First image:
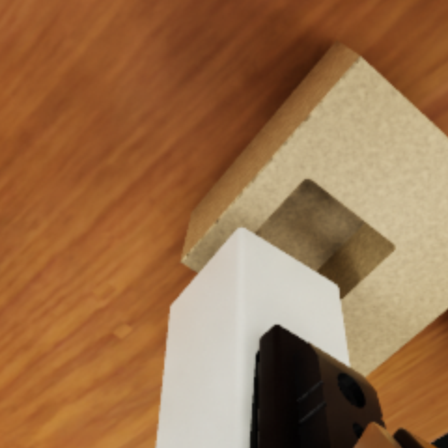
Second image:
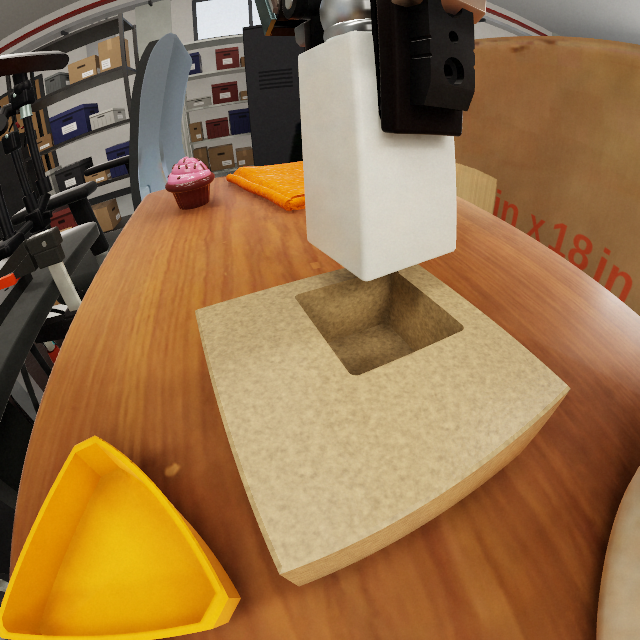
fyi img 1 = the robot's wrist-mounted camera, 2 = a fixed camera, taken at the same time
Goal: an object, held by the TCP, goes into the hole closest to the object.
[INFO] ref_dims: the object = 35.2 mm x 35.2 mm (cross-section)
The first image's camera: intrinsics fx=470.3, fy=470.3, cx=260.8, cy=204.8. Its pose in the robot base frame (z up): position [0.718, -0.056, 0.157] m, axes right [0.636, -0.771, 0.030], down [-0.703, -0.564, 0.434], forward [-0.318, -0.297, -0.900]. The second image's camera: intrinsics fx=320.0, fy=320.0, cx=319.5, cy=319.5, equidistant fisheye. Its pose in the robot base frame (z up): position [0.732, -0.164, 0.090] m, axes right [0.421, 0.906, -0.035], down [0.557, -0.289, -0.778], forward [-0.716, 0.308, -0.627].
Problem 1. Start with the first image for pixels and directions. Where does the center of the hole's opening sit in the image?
(311, 255)
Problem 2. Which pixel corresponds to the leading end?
(253, 295)
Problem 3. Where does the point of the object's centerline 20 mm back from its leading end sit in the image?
(254, 349)
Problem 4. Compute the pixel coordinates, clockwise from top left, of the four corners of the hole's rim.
(306, 176), (397, 247), (315, 323), (225, 264)
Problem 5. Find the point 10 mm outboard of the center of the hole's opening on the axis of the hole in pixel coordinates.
(315, 274)
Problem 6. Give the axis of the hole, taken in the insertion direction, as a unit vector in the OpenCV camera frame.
[-0.03, -0.43, 0.90]
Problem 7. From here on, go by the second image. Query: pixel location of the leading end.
(379, 245)
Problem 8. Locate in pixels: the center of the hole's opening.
(377, 311)
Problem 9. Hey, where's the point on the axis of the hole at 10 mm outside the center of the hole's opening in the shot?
(379, 281)
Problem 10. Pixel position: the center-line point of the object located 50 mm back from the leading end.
(371, 82)
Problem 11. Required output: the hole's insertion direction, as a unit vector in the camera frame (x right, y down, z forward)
[0.04, 0.78, 0.63]
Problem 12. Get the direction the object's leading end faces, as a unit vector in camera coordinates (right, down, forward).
[0.10, 0.80, 0.60]
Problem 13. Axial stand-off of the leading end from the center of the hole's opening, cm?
1.2 cm
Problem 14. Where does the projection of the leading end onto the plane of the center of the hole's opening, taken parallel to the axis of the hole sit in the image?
(377, 277)
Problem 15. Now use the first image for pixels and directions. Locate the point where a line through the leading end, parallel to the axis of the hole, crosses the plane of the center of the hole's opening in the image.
(253, 271)
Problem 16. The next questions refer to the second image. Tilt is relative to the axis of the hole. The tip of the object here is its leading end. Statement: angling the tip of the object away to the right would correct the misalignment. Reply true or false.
false
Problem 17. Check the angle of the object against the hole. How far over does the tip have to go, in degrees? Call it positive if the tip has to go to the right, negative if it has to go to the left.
-4°
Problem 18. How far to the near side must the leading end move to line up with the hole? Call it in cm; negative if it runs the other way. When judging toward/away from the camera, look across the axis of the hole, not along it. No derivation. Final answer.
1.9
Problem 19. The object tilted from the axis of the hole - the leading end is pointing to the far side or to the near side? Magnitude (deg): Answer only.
near side, 1°
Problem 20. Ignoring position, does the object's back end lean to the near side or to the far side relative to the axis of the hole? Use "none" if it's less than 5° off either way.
none
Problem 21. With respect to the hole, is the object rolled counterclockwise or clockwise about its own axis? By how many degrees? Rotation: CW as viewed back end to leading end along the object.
counterclockwise, 2°
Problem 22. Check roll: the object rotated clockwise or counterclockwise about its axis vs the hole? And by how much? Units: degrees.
counterclockwise, 2°
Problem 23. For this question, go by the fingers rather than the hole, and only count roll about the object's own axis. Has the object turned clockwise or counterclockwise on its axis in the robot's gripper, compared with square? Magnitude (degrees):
counterclockwise, 1°
